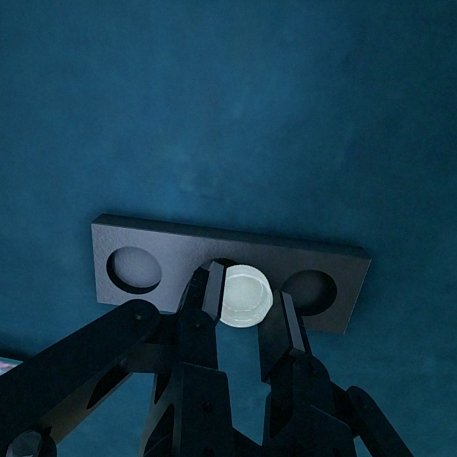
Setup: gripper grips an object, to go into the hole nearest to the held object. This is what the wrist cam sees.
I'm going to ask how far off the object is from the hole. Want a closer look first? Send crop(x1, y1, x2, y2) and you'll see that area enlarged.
crop(160, 190, 340, 370)
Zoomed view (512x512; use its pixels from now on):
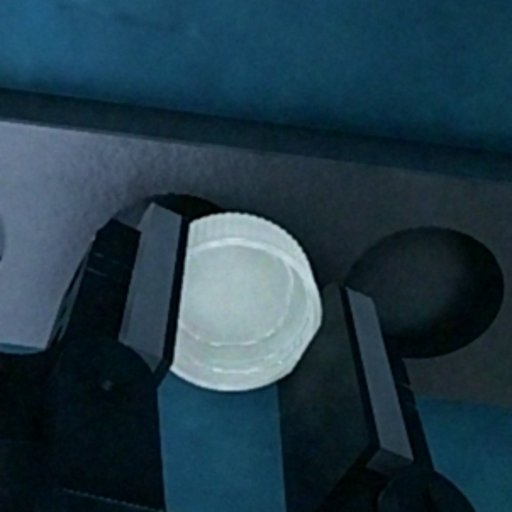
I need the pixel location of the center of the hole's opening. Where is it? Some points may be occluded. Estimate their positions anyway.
(174, 263)
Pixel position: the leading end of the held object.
(230, 283)
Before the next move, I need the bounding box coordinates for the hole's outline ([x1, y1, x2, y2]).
[94, 193, 254, 327]
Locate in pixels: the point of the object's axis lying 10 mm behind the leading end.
(232, 314)
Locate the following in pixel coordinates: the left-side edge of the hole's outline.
(94, 257)
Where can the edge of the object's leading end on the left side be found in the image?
(149, 278)
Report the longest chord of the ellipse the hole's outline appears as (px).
160 px
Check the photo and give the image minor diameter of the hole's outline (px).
133 px
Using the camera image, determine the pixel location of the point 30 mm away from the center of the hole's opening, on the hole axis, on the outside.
(160, 373)
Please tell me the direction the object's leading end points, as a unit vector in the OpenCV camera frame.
[0.01, -0.33, 0.94]
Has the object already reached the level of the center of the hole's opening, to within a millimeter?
no
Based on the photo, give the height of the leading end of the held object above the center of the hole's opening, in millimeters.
6 mm
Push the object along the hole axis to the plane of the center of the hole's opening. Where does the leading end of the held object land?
(230, 263)
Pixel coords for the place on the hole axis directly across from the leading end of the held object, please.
(171, 283)
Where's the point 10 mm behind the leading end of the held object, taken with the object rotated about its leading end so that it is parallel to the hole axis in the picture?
(229, 318)
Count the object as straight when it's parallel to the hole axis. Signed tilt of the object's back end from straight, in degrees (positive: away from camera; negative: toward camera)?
-4°
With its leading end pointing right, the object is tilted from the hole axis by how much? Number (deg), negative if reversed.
-2
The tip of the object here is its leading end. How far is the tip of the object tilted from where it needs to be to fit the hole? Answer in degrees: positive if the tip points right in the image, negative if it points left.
-2°
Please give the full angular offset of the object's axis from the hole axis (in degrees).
4 degrees
